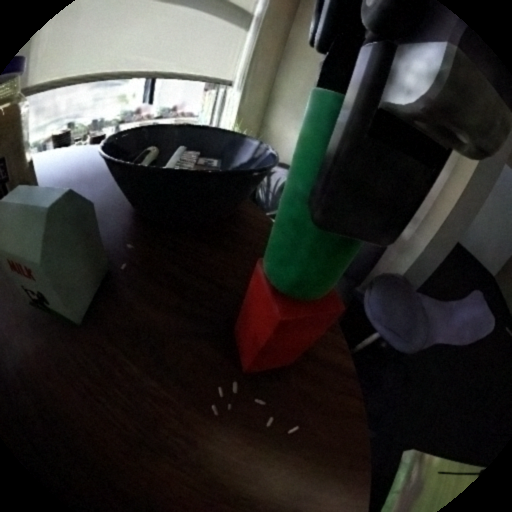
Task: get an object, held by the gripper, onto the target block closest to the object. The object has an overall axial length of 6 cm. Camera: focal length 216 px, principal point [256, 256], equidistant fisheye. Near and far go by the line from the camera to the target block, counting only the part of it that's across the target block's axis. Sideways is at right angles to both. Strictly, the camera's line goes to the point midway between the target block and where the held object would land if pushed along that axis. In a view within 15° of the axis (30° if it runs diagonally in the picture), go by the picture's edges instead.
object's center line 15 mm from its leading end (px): [313, 239]
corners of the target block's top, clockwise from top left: [257, 257], [317, 257], [347, 309], [280, 320]
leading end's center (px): [299, 268]
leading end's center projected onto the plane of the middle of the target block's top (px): [296, 275]
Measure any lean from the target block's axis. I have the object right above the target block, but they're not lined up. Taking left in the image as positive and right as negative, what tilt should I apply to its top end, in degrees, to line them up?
-2°
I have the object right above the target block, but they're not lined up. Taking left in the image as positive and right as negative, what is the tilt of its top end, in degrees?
2°
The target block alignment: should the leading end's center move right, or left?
right
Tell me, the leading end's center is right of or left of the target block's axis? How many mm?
left, 4 mm
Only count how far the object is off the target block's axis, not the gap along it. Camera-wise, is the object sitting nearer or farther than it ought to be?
farther
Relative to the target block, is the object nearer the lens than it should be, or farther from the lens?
Farther
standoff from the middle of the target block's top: 4 mm
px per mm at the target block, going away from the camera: 1.8
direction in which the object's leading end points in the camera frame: [-0.15, 0.67, 0.72]
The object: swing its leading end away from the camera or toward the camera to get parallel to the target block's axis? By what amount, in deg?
toward, 7°
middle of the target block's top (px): [302, 283]
